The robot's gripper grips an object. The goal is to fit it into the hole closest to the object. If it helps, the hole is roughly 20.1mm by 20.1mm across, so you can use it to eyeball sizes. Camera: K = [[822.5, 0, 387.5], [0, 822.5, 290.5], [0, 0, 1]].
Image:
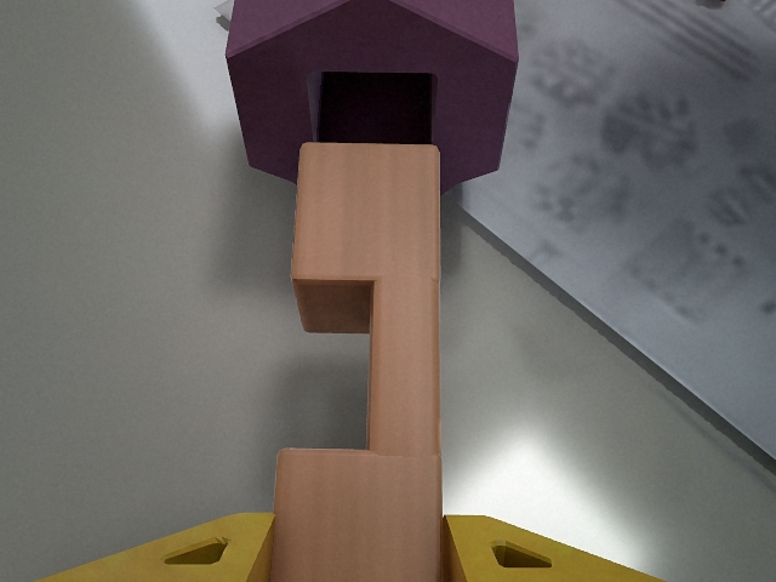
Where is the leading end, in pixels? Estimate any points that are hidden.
x=370, y=178

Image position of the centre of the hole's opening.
x=372, y=119

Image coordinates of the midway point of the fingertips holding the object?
x=357, y=548

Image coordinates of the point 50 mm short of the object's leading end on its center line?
x=359, y=538

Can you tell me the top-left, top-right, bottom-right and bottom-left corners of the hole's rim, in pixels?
x=305, y=71, x=438, y=73, x=431, y=160, x=315, y=159

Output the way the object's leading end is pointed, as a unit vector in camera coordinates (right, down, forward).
[0.02, -0.91, 0.41]

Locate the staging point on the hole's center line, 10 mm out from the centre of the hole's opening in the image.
x=370, y=166

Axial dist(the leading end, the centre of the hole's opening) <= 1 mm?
No

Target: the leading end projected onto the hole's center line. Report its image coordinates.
x=369, y=207

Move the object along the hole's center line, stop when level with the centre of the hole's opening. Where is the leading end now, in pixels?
x=374, y=88

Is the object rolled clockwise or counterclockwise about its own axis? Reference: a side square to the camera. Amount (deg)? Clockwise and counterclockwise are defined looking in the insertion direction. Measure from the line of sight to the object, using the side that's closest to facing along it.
Counterclockwise, 1.8 degrees

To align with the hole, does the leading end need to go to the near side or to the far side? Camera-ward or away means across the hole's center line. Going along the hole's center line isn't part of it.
Far side

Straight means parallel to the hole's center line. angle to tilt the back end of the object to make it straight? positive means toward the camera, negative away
+7.3°

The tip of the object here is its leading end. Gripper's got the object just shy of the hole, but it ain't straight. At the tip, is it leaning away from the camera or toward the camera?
Toward

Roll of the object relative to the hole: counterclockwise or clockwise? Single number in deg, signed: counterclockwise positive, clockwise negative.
-0.3
